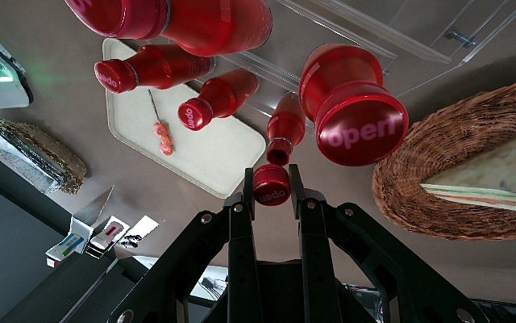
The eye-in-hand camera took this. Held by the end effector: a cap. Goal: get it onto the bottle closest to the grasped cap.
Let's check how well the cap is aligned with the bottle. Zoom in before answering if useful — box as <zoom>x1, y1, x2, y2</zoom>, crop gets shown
<zoom>220, 120, 320, 220</zoom>
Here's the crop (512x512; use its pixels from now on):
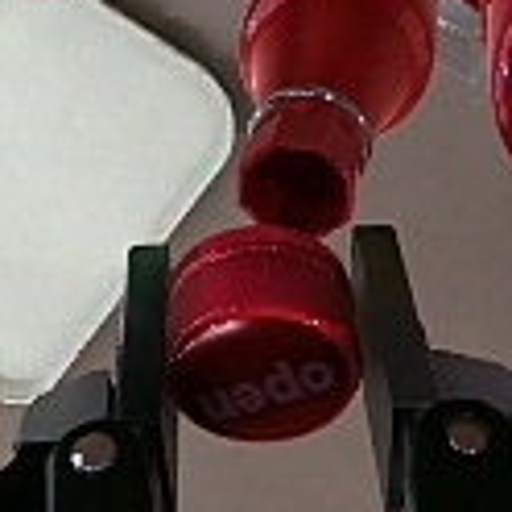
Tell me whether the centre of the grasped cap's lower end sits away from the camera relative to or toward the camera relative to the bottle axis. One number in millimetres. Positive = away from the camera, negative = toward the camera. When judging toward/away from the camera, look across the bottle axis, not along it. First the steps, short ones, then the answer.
Leading end at [258, 300], bottle at [294, 193]
Gap along the axis ≈ 36.1 mm
Pushed straight on, it lands at [294, 174]
Its miss has a component of 17.5 px toward the camera
Scale that way ≈ 4.34 px/mm
Offset = 17.5 / 4.34 = 4.0 mm
Answer: -4.0
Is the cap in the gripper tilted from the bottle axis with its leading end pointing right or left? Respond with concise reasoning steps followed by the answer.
Leading end at [258, 300]
10 mm back along its center line: [260, 346]
If it were straight, that would be at [245, 345]
The difference has a component of 15.2 px right
At about 6.83 px/mm, that's 15.2 / 6.83 = 2.2 mm
Its rear end leans asin(2.2 / 10) = 13° that way, so its leading end points left
Answer: left
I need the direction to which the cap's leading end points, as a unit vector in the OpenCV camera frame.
[0.02, -0.58, 0.82]
